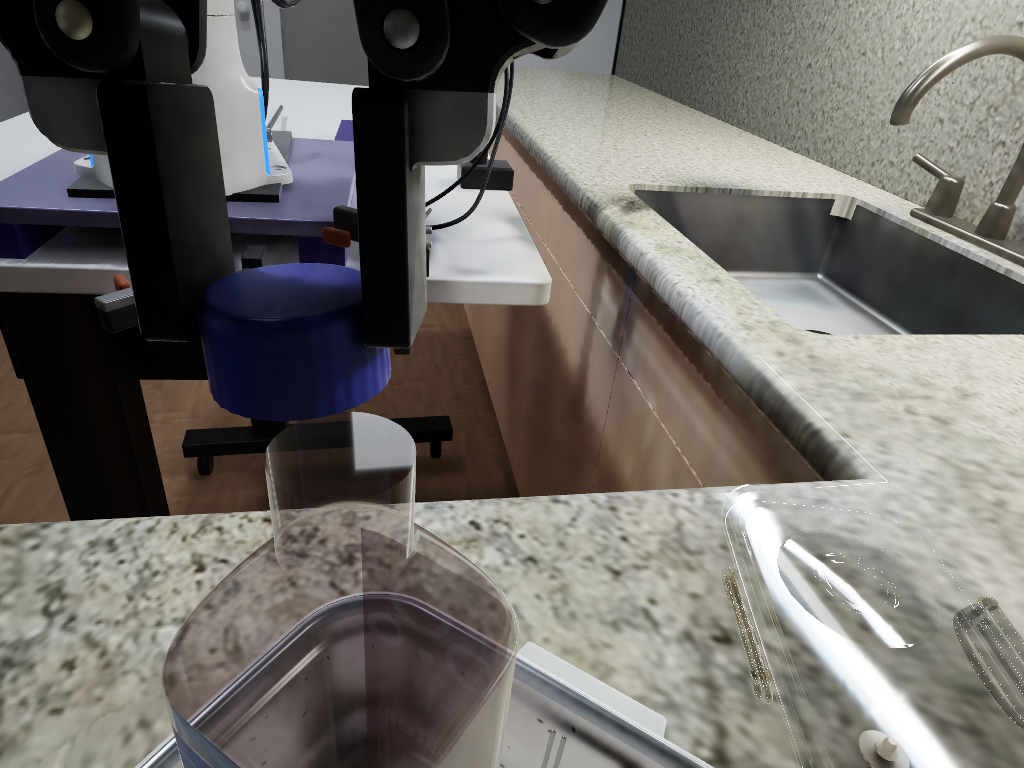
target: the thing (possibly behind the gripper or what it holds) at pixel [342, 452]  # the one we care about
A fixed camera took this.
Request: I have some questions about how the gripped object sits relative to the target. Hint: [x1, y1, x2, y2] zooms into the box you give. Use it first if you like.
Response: [90, 250, 470, 630]
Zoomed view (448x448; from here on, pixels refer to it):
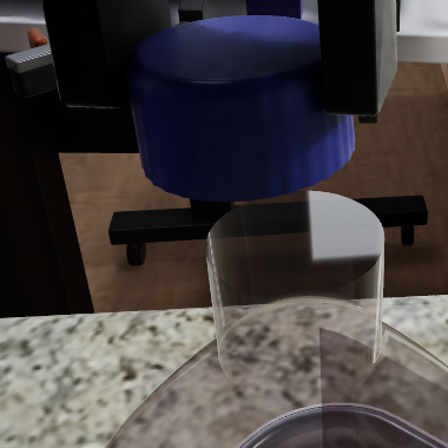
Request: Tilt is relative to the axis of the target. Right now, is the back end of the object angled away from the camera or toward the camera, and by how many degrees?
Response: Away from the camera, 4 degrees
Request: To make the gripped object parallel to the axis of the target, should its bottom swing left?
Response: yes
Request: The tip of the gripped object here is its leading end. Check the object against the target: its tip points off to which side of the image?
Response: Right
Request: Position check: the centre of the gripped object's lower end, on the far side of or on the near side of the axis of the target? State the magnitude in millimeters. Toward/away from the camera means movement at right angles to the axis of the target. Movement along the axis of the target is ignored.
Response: far side, 12.1 mm
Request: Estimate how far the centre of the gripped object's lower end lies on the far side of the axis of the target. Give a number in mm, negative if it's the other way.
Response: 12.1
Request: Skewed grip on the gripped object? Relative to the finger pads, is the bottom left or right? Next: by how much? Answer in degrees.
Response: right, 1°
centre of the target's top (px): [297, 239]
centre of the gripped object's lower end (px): [252, 149]
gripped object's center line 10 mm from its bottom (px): [243, 88]
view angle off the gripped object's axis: 63°
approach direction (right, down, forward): [-0.10, 0.85, 0.51]
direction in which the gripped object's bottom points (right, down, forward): [-0.03, 0.88, 0.47]
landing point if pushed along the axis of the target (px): [255, 196]
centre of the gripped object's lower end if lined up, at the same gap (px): [295, 190]
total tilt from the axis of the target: 5°
